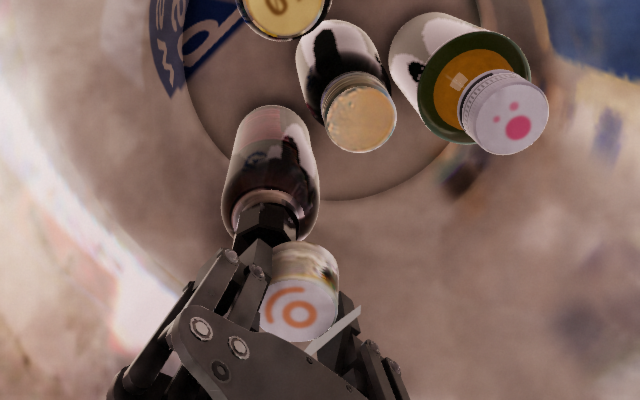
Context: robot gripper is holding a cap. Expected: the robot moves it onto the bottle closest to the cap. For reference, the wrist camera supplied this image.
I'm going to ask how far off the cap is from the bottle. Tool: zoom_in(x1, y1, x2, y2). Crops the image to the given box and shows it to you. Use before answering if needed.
zoom_in(200, 190, 410, 400)
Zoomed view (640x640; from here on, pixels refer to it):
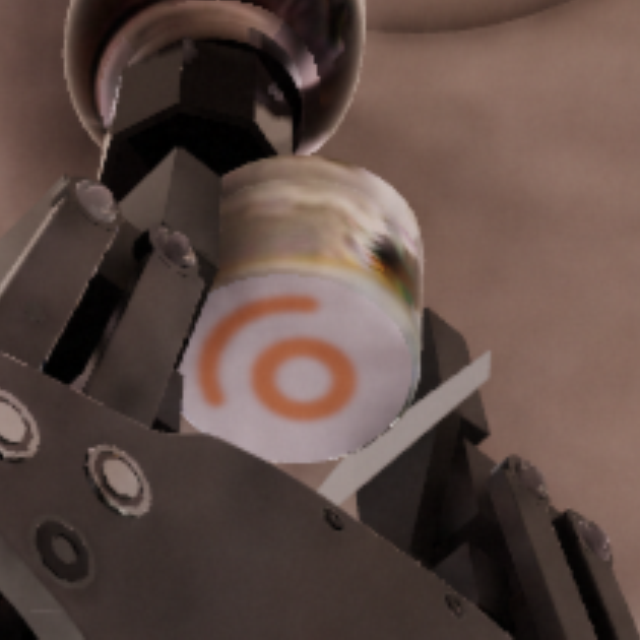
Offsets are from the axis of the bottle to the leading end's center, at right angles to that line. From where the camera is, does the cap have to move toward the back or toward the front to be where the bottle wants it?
front
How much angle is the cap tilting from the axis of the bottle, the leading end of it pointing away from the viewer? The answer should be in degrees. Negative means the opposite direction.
1.1
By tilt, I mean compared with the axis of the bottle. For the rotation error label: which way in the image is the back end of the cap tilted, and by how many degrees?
Left, 3.5°
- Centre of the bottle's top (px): (193, 186)
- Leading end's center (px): (298, 259)
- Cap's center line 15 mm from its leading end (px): (293, 336)
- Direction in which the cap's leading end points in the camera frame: [0.00, -0.46, 0.89]
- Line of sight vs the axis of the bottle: 35.0 degrees
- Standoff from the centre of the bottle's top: 12.5 mm
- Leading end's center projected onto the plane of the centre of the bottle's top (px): (297, 201)
